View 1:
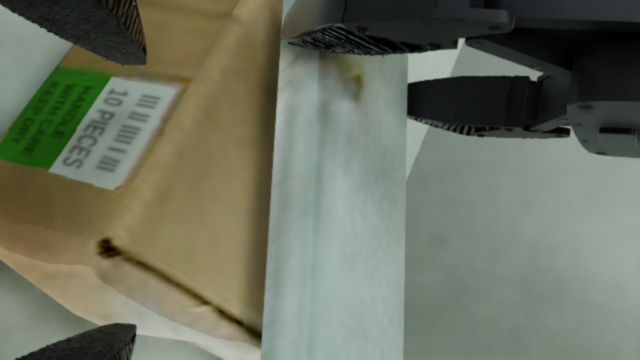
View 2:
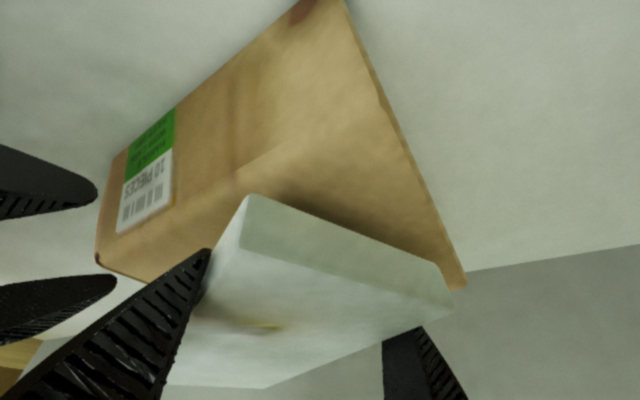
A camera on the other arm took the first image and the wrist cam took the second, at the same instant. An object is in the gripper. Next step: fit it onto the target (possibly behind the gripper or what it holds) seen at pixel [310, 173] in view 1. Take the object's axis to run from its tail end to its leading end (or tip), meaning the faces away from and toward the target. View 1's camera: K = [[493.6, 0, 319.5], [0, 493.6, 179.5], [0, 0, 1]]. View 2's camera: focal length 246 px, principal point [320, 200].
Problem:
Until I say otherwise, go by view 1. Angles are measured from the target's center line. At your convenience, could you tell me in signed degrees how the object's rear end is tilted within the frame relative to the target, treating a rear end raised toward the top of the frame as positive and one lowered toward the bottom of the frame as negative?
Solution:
+2°
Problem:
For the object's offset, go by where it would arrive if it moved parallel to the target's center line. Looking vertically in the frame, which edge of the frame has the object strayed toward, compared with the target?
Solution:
The bottom edge
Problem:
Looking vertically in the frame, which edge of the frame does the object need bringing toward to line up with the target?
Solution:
The top edge
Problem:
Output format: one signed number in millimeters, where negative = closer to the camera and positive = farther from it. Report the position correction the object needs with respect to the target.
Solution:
17
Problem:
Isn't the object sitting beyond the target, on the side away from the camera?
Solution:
No
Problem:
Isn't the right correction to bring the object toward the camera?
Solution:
No
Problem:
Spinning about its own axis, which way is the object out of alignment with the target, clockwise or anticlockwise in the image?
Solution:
It's out anticlockwise.
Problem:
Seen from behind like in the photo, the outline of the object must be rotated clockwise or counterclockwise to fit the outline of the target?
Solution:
clockwise
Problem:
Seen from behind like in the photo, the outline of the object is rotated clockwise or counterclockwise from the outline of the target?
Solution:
counterclockwise
